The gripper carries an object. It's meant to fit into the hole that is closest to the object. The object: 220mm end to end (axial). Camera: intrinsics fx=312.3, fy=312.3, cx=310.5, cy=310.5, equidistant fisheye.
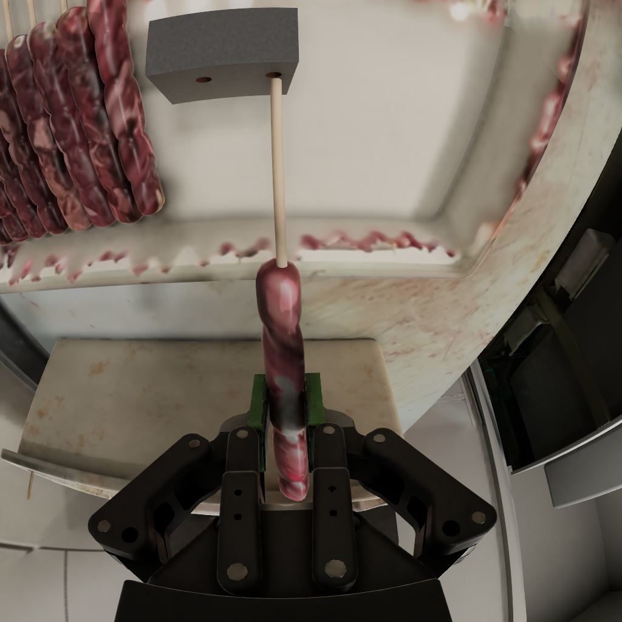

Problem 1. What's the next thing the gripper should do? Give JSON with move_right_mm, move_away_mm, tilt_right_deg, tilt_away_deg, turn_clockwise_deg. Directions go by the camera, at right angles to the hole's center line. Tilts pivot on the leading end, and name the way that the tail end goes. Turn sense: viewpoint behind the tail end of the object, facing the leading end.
{"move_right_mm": -0.7, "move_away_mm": -2.1, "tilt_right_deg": 0, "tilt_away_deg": -1, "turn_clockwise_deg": 0}
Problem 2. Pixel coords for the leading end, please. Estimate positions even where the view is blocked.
(275,79)
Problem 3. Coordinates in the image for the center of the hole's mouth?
(273,74)
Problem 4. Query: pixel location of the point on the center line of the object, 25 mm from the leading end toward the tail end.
(277,141)
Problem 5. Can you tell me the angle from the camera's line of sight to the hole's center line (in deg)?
68
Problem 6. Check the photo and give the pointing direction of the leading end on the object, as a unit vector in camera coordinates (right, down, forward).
[-0.02, -0.92, -0.38]
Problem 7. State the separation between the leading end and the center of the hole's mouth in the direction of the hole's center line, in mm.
1.1
